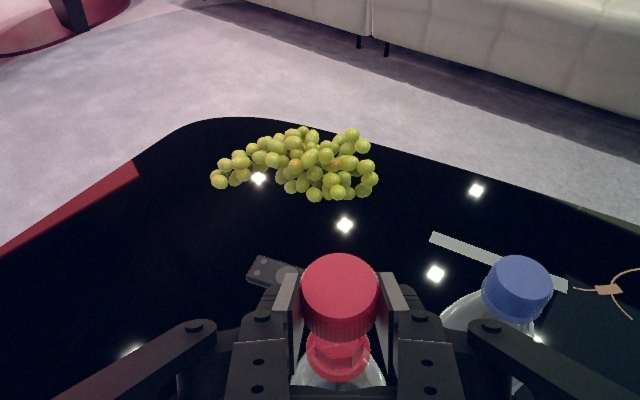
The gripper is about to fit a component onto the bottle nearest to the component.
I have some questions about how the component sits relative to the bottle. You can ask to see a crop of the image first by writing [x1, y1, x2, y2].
[290, 220, 470, 400]
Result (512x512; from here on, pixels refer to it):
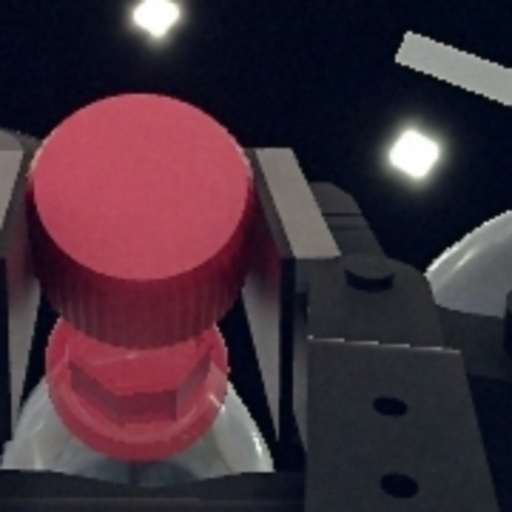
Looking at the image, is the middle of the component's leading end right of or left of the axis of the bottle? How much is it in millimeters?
Right, 0.4 mm
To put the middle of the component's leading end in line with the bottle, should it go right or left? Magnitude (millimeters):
Left, 0.4 mm
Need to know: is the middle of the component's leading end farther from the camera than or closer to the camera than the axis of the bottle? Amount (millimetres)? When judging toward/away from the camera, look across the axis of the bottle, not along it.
Closer, 4.6 mm
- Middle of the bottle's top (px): (137, 321)
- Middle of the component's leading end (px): (140, 242)
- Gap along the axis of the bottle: 33.9 mm
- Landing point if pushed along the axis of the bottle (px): (139, 348)
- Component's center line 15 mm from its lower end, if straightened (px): (141, 183)
